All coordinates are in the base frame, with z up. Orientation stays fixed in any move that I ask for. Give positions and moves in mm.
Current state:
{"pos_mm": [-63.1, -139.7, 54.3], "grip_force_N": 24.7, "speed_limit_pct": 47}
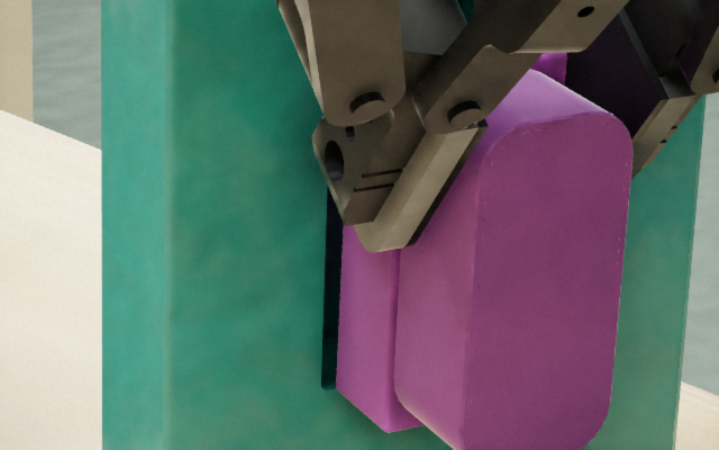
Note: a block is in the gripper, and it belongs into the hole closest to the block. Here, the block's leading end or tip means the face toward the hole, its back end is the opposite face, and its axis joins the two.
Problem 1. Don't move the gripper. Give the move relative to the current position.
[0.0, 0.0, 0.0]
